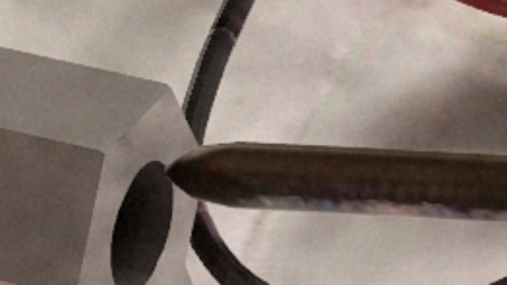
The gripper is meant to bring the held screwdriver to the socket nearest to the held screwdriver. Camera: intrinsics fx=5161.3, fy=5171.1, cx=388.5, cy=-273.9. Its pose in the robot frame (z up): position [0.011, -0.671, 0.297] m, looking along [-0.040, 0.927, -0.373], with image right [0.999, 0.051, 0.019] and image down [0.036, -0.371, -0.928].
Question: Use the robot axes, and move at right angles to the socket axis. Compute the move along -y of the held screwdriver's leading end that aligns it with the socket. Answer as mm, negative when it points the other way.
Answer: +1.9
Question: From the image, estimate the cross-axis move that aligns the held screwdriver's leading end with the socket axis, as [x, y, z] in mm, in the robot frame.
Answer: [-0.8, -1.9, -5.2]
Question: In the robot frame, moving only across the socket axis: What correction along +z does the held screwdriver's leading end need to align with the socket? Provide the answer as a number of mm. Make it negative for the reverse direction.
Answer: -5.2
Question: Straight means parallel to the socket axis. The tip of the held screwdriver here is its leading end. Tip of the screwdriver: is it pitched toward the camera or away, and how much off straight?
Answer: Away, 5°
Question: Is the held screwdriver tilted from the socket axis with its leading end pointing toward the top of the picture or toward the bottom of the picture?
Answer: Down
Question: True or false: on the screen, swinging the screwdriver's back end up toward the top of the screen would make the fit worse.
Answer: True
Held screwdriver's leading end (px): (168, 170)
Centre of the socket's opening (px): (142, 227)
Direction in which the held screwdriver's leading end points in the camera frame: [-0.89, -0.02, 0.45]
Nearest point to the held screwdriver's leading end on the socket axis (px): (157, 231)
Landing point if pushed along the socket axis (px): (152, 167)
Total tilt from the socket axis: 9°
